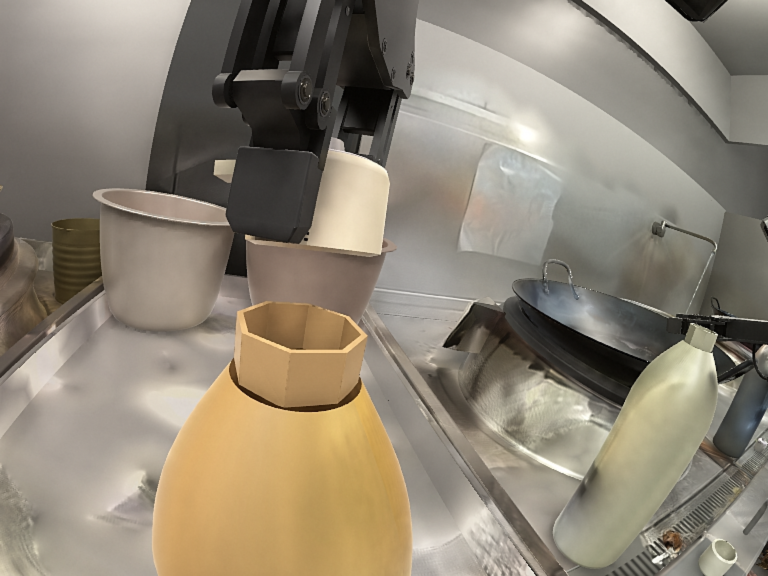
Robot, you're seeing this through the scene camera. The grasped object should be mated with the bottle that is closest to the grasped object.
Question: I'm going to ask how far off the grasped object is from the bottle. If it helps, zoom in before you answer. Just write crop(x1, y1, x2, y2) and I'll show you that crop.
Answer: crop(180, 140, 460, 420)
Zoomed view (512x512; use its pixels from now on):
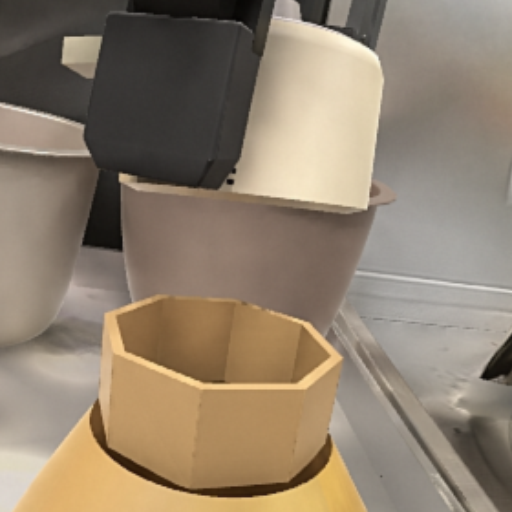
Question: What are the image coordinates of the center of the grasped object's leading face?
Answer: (241, 202)
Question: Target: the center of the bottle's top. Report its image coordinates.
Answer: (221, 336)
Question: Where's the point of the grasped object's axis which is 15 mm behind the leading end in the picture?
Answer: (256, 102)
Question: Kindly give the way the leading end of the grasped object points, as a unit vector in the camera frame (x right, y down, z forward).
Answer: [-0.13, 0.99, 0.08]
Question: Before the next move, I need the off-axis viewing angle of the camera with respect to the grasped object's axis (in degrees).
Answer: 90
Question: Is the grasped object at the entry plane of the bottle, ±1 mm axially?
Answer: No
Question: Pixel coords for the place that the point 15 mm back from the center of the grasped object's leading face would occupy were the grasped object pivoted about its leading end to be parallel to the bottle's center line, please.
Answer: (260, 102)
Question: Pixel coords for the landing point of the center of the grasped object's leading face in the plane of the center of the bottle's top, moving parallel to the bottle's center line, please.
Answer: (227, 293)
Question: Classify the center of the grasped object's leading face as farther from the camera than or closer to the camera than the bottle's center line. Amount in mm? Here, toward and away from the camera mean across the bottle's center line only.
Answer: 17.7 mm farther
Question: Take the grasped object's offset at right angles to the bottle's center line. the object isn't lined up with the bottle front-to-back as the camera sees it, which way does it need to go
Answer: forward, toward the camera
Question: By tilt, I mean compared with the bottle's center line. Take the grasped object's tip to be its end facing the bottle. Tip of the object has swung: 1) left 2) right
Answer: 2
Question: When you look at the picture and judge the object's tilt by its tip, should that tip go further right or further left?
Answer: The tip should go further left.
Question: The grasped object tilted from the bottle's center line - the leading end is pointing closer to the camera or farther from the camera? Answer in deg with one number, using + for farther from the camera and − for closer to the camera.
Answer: -10
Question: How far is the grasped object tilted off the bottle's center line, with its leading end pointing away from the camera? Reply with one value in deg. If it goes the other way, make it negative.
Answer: -10
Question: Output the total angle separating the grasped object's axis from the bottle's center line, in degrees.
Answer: 10
